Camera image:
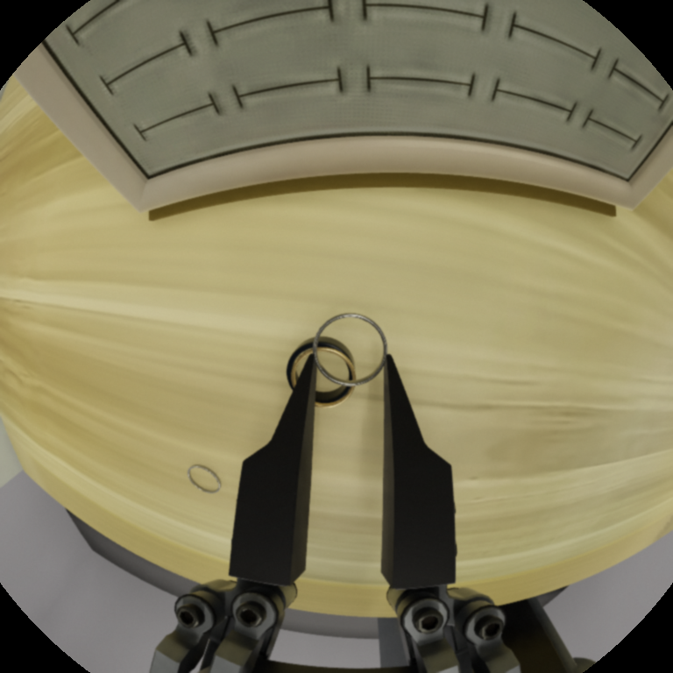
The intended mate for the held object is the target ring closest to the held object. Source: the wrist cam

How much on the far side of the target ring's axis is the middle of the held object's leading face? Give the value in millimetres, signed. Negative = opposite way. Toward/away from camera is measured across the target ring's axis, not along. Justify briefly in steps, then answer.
Leading end at x=350, y=349, target ring at x=322, y=379
Gap along the axis ≈ 7.3 mm
Pushed straight on, it lands at x=350, y=342
Its miss has a component of 42.6 px closer to the camera
Scale that way ≈ 2.96 px/mm
Offset = 42.6 / 2.96 = 14.4 mm
So: -14.4

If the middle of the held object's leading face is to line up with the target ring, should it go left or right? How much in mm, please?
6.2 mm left

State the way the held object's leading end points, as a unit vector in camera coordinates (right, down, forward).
[0.06, -0.21, 0.98]

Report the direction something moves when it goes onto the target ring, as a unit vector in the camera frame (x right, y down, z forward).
[0.07, -0.26, 0.96]

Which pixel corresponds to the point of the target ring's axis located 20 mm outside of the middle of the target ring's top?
x=314, y=409

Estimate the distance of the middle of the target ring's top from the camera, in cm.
9.4 cm
